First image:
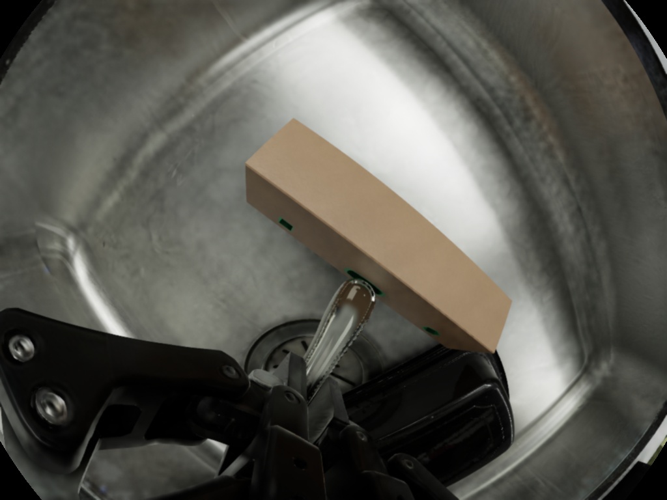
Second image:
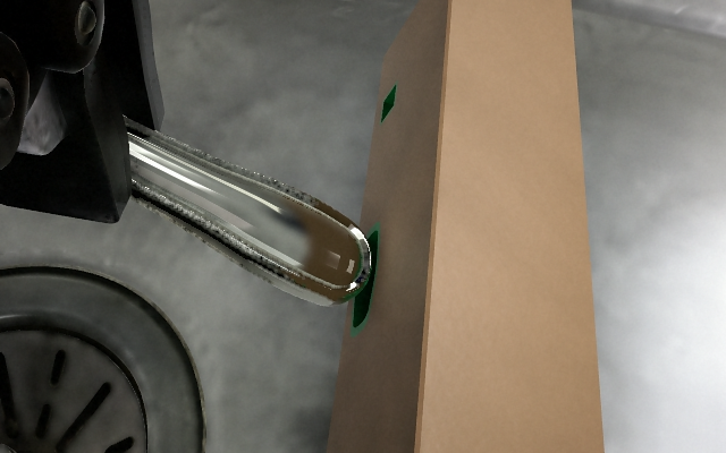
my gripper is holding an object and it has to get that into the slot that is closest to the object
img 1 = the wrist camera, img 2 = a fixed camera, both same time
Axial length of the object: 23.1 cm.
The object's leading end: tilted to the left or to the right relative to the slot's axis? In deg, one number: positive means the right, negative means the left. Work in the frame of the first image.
-2

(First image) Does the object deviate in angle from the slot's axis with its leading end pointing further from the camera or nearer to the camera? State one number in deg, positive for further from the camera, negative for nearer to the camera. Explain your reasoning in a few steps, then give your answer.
If it were straight, the object would be seen about 72° from end-on
It's seen about 59° from end-on
Its rear end leans 72 - 59 = 13° nearer to the camera, so its leading end points further from the camera
Final answer: 13

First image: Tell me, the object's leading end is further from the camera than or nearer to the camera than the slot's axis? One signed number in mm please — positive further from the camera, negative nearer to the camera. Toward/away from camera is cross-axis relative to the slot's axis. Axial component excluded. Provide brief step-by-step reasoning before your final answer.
The first image: leading end at (364, 283), slot at (364, 282)
The second image: leading end at (364, 276), slot at (365, 277)
Let g be the gap along the axis, d the offset away from the first image's camera, and s the offset to the right in the first image
s ≈ 0.2 mm
In the first image it looks 0.4 mm out along the axis: 0.95 g + 0.3 d = 0.4
In the second image it looks -0.3 mm across the axis (down is positive): 0.73 d + 0.68 s = -0.3
Solving: g = 0.6 mm, d = -0.6 mm
Final answer: -0.6

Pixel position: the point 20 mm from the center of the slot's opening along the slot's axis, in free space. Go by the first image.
(344, 315)

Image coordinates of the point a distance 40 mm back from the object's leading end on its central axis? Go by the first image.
(326, 349)

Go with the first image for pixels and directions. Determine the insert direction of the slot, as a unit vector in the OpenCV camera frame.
[0.53, -0.78, 0.34]

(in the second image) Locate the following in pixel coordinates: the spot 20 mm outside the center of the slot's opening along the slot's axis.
(275, 249)

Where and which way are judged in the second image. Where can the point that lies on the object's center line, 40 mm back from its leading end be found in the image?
(192, 188)

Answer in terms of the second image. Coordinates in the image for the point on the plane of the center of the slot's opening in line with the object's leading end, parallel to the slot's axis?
(366, 276)

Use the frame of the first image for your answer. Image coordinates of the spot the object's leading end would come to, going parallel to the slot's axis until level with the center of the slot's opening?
(365, 282)
